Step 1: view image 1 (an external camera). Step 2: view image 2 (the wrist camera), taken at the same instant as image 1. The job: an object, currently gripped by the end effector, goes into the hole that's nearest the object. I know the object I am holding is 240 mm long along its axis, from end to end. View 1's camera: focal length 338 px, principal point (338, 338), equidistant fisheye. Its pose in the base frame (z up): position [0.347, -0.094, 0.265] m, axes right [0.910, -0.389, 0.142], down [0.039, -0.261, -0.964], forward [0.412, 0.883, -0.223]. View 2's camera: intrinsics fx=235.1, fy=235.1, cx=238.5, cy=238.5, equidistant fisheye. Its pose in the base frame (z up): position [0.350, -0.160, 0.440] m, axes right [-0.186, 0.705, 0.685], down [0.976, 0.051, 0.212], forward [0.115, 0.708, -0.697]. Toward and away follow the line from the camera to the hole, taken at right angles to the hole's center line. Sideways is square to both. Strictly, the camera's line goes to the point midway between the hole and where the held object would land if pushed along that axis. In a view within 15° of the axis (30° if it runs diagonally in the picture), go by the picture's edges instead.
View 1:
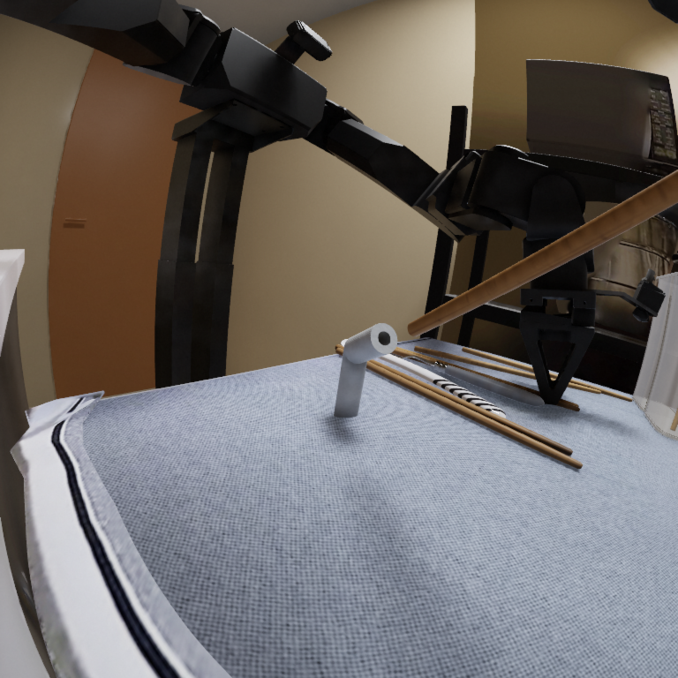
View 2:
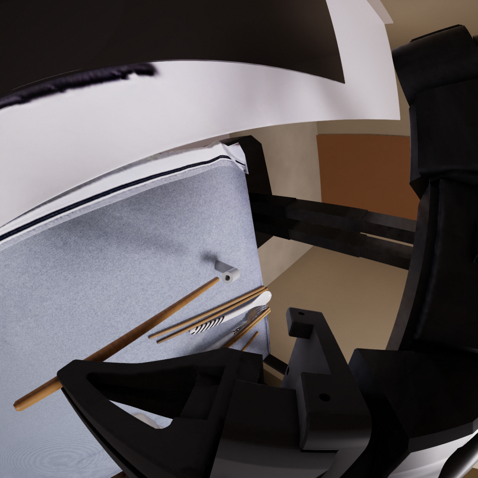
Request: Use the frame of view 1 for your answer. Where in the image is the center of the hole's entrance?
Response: (384, 338)
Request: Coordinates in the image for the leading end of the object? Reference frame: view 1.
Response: (412, 330)
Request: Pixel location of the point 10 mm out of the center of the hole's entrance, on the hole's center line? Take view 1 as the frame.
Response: (395, 333)
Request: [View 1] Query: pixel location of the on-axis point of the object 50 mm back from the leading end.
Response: (503, 282)
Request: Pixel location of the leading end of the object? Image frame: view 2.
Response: (217, 279)
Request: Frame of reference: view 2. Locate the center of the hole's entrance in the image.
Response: (227, 277)
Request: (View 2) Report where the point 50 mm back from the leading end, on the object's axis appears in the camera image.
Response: (200, 290)
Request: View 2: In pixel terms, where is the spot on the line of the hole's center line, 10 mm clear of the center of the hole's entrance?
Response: (224, 279)
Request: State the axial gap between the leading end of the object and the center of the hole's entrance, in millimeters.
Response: 29 mm
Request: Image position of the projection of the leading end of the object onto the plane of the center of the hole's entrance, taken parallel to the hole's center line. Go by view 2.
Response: (225, 274)
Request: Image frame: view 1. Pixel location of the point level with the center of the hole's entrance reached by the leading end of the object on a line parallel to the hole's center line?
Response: (378, 344)
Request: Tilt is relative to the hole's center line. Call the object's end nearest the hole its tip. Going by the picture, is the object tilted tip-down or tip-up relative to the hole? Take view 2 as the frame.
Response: tip-up
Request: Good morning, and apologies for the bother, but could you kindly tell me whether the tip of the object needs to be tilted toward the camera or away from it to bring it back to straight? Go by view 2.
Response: Toward
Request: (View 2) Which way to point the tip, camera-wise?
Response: Toward the camera.
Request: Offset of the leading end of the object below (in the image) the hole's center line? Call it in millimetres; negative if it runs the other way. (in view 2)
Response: -5
